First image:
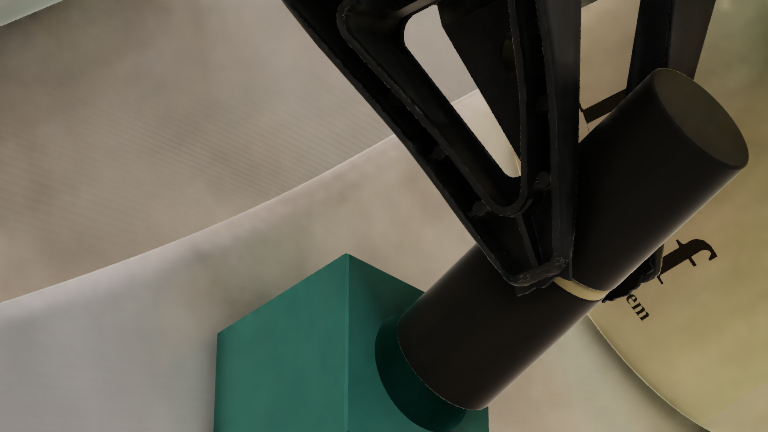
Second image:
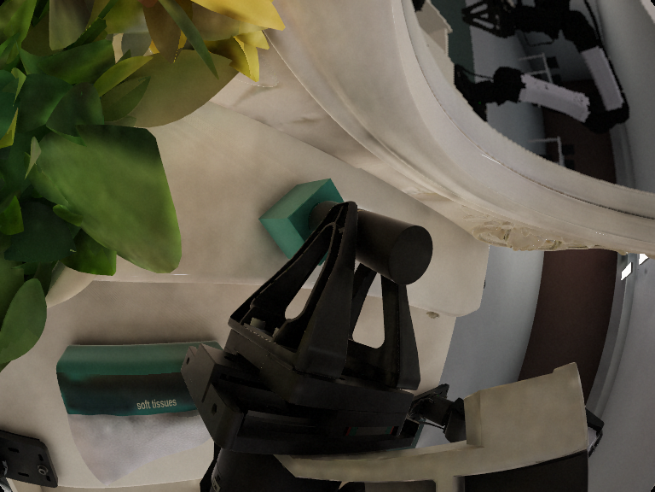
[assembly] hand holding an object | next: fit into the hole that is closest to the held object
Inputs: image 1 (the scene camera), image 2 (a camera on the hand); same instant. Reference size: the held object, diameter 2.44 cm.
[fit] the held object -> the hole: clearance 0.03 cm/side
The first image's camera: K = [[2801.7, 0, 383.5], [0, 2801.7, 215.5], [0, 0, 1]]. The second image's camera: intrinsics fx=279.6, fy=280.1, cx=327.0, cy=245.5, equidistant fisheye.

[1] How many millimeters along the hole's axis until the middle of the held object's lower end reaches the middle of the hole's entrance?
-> 4.6 mm

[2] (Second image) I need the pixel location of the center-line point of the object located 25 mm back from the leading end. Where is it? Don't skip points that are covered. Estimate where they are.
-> [348, 229]

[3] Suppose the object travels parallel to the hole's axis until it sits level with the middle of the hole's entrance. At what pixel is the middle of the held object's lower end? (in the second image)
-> [322, 220]

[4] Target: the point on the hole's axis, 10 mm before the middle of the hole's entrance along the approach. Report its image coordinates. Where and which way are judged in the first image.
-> [457, 352]

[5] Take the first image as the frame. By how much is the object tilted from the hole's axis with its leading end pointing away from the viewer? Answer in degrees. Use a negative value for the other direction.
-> -9

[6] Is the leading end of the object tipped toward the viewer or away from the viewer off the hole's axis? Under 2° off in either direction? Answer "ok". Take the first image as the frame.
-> Toward

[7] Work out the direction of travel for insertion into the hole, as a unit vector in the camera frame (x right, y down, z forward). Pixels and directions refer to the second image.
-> [-0.62, -0.07, 0.78]

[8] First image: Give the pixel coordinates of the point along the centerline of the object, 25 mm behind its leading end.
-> [526, 282]

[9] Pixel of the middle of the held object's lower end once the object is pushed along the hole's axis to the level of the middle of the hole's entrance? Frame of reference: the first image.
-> [427, 370]

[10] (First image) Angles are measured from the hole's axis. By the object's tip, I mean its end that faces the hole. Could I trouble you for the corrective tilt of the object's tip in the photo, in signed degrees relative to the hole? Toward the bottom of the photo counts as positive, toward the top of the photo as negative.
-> -12°

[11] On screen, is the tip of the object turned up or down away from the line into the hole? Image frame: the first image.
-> down

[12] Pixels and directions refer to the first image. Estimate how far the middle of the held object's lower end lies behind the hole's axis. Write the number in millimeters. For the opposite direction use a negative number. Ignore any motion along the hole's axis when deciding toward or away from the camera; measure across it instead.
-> +1.7

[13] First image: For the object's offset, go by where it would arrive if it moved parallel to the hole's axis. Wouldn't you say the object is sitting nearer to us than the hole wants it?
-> No

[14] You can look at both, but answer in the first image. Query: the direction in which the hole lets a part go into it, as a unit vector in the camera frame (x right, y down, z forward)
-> [-0.67, 0.42, 0.61]

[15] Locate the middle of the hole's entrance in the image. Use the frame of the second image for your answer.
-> [324, 221]

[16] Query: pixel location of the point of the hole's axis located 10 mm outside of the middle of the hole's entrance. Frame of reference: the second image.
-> [334, 221]

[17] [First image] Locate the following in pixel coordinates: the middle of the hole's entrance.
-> [422, 372]

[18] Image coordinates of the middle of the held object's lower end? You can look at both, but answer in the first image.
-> [443, 361]

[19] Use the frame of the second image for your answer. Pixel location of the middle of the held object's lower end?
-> [327, 220]

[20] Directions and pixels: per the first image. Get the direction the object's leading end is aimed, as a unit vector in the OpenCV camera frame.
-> [-0.63, 0.63, 0.45]
